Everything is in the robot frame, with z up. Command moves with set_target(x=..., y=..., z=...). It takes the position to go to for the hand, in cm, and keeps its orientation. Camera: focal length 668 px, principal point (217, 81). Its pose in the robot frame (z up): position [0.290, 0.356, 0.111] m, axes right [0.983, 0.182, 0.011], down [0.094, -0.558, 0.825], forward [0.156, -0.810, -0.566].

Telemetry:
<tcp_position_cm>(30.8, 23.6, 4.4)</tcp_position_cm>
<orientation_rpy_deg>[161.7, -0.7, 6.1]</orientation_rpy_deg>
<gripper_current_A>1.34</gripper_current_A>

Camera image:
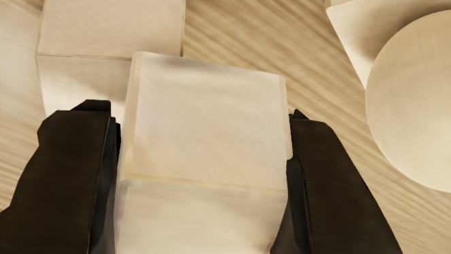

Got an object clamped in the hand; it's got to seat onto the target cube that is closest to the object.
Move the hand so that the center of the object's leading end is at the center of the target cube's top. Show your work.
Now at (30.8, 23.6, 4.4)
Move by (-1.9, -0.9, -0.7)
x: 30.8 - 1.9 = 28.9
y: 23.6 - 0.9 = 22.7
z: 4.4 - 0.7 = 3.7
=> set_target(x=28.9, y=22.7, z=3.7)
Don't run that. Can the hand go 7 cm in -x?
set_target(x=23.8, y=23.6, z=4.4)
